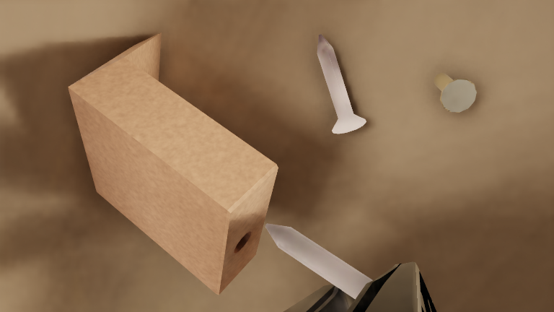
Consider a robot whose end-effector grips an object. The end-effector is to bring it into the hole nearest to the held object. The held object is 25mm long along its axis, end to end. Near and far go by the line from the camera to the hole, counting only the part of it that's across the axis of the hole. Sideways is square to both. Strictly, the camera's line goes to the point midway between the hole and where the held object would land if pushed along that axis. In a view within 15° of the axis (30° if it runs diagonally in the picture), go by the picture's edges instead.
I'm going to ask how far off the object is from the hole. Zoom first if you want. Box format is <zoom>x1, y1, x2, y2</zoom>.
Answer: <zoom>180, 112, 380, 312</zoom>
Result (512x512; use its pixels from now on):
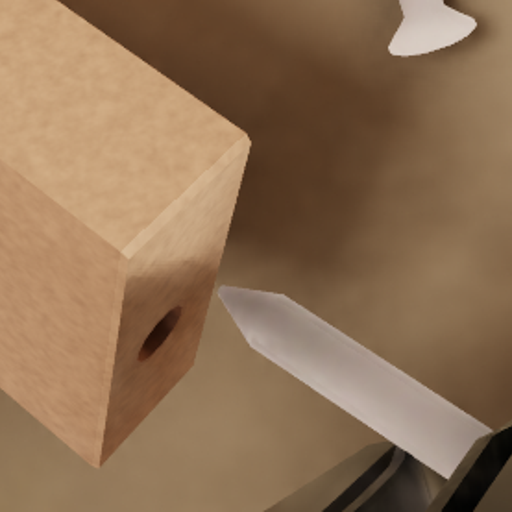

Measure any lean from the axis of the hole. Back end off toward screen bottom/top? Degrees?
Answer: Toward screen top, 3°

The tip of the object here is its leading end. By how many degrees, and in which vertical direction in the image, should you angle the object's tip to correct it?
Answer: 3° up

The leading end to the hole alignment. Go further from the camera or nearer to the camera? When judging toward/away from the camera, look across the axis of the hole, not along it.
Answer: further

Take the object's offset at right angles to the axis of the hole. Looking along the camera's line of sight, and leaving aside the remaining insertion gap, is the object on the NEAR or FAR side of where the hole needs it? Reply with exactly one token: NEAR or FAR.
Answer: NEAR

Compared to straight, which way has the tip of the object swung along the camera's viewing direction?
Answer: Away from the camera

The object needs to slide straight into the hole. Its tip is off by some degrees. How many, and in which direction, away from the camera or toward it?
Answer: 4 degrees, away from the camera.
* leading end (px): [220, 289]
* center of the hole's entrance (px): [159, 333]
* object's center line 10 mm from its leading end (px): [337, 367]
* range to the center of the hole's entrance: 8.5 cm
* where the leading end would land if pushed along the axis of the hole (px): [195, 270]
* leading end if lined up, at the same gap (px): [183, 352]
